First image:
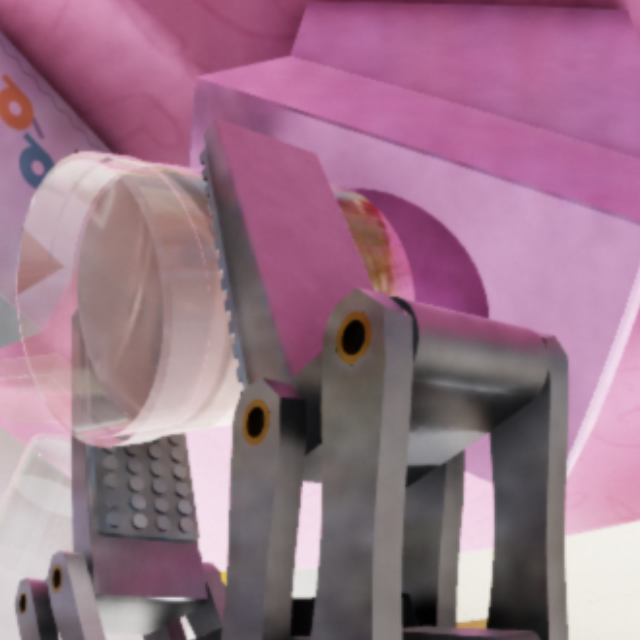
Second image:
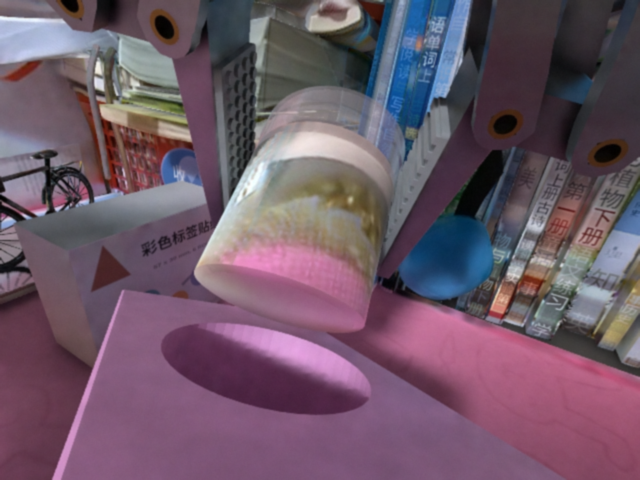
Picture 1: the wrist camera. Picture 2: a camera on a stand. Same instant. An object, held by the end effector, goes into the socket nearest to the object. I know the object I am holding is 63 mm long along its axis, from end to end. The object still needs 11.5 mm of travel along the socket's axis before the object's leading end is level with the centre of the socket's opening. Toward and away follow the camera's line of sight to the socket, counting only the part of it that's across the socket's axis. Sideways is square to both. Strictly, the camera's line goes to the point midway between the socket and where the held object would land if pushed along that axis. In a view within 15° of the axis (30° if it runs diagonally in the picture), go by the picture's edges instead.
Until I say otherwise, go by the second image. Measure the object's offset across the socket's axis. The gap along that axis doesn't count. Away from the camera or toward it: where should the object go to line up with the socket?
Toward it
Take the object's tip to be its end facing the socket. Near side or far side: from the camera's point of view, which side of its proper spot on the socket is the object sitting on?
Far side
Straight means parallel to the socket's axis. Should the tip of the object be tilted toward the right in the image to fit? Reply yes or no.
yes
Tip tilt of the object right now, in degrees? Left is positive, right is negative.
+5.2°
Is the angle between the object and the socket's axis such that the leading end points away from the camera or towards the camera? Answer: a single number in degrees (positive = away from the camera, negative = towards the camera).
-21.0
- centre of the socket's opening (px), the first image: (375, 297)
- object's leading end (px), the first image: (322, 293)
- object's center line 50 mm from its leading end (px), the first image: (138, 297)
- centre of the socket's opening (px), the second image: (269, 355)
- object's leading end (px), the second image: (276, 306)
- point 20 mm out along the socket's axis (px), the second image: (288, 281)
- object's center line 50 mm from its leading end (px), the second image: (322, 176)
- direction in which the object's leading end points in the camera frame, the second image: [-0.28, 0.86, -0.44]
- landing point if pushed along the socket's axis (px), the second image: (266, 345)
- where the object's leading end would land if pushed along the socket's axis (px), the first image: (347, 276)
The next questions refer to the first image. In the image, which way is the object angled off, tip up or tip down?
Tip down
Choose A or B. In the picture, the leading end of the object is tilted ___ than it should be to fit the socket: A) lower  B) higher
A
